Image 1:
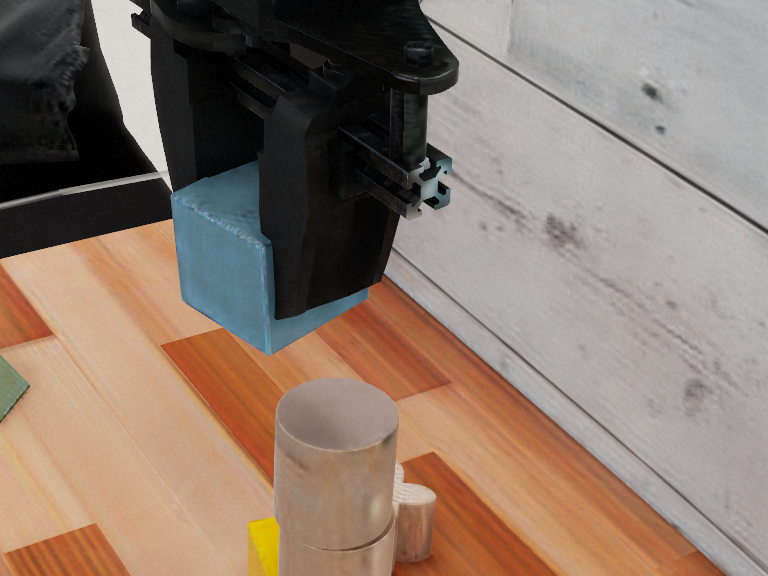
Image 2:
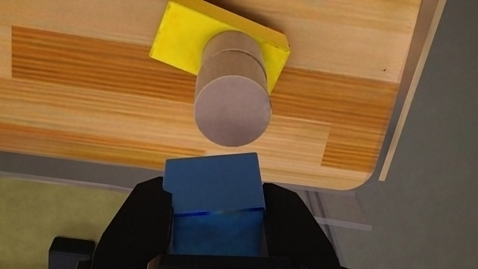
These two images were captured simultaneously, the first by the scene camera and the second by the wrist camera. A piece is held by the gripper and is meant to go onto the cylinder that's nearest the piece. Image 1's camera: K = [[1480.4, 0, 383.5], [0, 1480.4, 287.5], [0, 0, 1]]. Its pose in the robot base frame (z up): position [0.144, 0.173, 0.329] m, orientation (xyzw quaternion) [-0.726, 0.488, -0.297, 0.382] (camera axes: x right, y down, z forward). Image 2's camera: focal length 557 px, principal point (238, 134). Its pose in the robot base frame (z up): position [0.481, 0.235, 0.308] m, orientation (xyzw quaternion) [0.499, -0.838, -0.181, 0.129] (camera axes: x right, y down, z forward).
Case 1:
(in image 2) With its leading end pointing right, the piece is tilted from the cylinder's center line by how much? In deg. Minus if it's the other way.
0
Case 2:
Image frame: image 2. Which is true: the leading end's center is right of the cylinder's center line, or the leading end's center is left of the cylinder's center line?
Left
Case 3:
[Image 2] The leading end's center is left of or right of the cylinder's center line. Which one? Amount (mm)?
Left, 6.8 mm
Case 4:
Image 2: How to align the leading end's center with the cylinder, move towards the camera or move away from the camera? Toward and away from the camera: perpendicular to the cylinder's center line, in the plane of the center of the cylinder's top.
Towards
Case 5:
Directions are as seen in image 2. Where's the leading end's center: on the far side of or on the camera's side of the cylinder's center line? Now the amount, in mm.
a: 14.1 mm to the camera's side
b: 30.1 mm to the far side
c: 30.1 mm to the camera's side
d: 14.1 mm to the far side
d
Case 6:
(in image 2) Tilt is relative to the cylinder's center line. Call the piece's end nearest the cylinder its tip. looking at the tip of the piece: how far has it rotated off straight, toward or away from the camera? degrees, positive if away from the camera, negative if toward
-5°
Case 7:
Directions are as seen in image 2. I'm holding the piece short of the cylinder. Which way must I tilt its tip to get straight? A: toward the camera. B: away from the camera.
B
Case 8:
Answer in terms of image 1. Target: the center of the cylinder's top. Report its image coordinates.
(337, 412)
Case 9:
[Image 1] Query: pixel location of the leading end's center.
(275, 300)
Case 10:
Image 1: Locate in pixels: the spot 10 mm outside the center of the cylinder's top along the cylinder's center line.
(339, 377)
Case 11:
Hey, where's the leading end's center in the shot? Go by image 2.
(215, 193)
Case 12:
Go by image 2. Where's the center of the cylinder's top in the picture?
(232, 112)
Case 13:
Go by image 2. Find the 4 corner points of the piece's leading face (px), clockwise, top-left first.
(164, 157), (257, 150), (261, 225), (176, 232)
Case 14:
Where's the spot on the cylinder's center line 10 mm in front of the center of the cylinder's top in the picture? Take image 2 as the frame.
(233, 124)
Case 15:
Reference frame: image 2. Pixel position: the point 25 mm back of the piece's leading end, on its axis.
(215, 245)
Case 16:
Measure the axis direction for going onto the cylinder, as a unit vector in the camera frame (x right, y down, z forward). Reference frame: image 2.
[-0.04, -0.43, 0.90]
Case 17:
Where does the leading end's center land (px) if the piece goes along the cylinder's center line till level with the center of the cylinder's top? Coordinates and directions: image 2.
(215, 147)
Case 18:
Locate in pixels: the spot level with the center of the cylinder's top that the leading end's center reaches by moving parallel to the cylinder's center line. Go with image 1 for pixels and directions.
(272, 420)
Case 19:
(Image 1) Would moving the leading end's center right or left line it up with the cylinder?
Right
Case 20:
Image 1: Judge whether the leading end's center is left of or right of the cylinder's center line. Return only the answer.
Left
